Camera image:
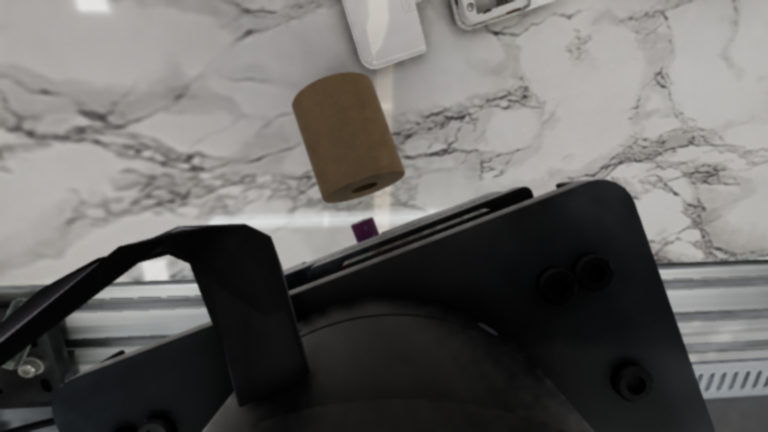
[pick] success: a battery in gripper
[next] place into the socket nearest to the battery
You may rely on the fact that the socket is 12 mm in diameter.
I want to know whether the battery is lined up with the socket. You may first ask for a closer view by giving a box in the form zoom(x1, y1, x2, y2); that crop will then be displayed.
zoom(290, 160, 390, 260)
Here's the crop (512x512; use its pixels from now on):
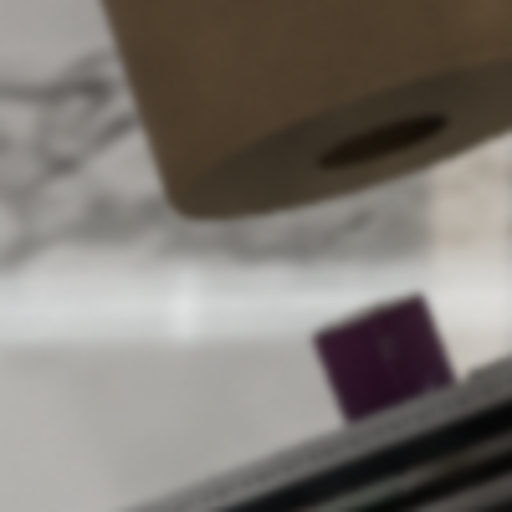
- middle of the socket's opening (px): (382, 142)
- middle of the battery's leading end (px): (364, 308)
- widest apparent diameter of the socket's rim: 140 px
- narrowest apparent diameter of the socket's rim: 29 px
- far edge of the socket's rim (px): (386, 155)
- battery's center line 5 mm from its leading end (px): (386, 363)
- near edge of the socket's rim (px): (379, 127)
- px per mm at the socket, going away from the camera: 2.4
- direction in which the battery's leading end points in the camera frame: [-0.36, -0.93, -0.08]
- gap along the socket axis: 13.3 mm
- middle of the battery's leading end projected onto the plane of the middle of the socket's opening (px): (314, 161)
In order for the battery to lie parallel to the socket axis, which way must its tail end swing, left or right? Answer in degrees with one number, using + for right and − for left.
-2
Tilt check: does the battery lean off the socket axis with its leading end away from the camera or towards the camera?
towards
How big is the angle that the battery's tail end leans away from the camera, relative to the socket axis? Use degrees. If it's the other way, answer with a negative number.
11
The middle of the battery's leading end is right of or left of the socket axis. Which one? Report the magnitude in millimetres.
6.0 mm left
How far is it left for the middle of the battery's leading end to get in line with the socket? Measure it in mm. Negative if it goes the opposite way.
-6.0
